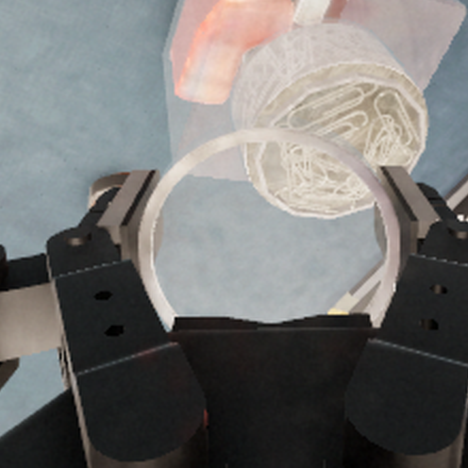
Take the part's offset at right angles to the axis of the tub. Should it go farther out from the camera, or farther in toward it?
Farther out from the camera, 10.1 mm.
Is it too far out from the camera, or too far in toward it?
Too far in toward the camera, 10.1 mm.
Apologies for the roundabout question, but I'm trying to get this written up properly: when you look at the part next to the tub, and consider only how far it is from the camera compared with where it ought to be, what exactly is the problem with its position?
It's too close to the camera
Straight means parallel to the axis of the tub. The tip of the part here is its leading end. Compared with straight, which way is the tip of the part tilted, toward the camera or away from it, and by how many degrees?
Away from the camera, 22.9°
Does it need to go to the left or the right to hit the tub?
right
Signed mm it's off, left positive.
26.9 mm
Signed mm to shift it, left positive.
-26.9 mm
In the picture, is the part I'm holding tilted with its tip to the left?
No
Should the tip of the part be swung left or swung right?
It should be swung left.
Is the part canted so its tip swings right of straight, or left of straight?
Right
